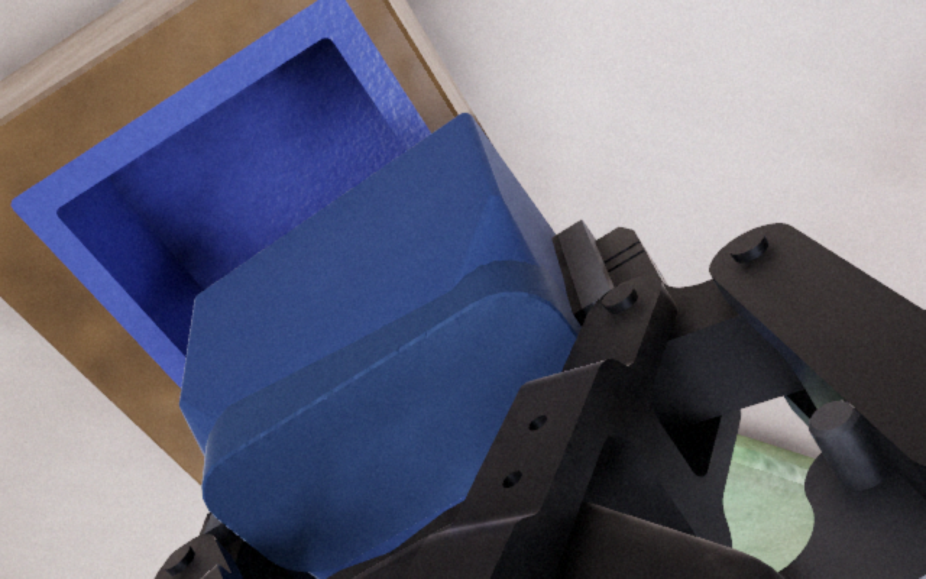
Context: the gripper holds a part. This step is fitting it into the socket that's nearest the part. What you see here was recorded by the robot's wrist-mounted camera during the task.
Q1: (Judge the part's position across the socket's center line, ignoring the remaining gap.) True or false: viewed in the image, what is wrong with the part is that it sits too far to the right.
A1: True

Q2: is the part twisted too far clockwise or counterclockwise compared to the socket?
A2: counterclockwise

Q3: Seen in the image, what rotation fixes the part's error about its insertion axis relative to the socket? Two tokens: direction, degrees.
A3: clockwise 4

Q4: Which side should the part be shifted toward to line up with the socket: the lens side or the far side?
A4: the lens side

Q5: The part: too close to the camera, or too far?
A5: Too far

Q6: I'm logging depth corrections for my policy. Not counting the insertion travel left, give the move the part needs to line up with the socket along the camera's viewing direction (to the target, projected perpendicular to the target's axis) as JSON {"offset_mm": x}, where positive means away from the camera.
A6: {"offset_mm": -8.4}
